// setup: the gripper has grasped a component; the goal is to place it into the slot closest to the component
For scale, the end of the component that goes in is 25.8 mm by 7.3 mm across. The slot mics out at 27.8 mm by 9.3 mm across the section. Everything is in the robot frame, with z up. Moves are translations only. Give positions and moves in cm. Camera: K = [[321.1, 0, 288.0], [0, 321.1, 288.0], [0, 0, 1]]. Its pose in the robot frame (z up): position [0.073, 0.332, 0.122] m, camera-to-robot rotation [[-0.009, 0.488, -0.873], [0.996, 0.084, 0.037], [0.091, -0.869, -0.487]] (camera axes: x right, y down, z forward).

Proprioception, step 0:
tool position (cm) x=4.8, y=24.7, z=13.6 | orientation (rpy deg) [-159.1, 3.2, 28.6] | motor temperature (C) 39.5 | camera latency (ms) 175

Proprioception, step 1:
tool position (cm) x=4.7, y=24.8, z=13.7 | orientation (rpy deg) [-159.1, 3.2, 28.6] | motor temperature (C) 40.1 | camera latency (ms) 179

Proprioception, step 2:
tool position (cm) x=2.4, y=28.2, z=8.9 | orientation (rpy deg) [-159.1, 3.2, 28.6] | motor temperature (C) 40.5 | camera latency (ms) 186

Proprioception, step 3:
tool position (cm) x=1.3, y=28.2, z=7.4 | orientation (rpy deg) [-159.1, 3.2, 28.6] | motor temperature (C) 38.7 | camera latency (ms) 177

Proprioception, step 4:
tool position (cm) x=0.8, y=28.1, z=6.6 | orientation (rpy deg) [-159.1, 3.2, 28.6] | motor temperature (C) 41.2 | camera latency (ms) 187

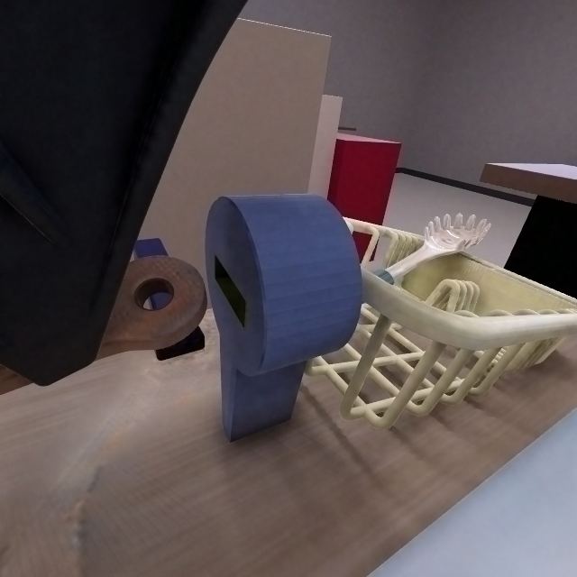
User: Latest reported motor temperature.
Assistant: 41.2 C
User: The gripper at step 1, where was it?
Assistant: x=4.7, y=24.8, z=13.7
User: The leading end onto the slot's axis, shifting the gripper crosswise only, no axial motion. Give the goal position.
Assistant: x=0.8, y=28.1, z=6.3
